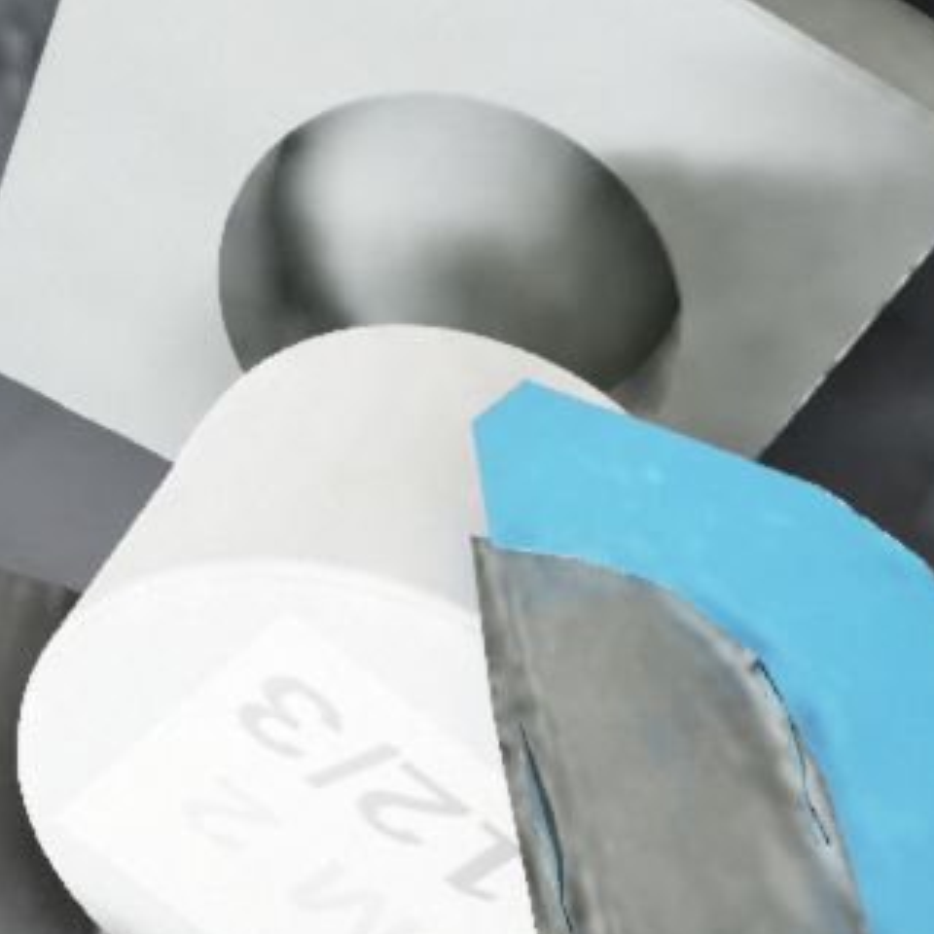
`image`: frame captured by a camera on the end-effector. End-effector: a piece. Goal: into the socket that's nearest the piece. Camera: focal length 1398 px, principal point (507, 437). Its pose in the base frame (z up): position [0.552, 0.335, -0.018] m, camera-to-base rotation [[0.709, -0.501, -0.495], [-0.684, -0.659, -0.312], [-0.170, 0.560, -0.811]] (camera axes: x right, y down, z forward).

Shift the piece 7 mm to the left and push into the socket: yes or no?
No. Swing the piece's back end 3° to the right and 3° further from the camera, pivoting on its leading end. Then make that move, and push it straight in.
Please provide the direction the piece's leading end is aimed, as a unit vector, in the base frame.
[-0.03, -0.07, -1.00]
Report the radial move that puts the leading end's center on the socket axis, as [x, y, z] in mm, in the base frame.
[-2.8, 6.5, 0.0]
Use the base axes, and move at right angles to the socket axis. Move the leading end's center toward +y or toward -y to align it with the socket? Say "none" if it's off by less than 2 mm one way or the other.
+y
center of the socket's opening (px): (444, 319)
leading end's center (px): (440, 575)
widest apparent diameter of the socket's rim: 475 px
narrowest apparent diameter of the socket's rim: 401 px
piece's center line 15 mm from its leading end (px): (386, 709)
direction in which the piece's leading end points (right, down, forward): [0.19, -0.50, 0.85]
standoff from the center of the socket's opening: 32 mm
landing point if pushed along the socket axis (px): (513, 351)
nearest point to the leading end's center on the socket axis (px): (353, 536)
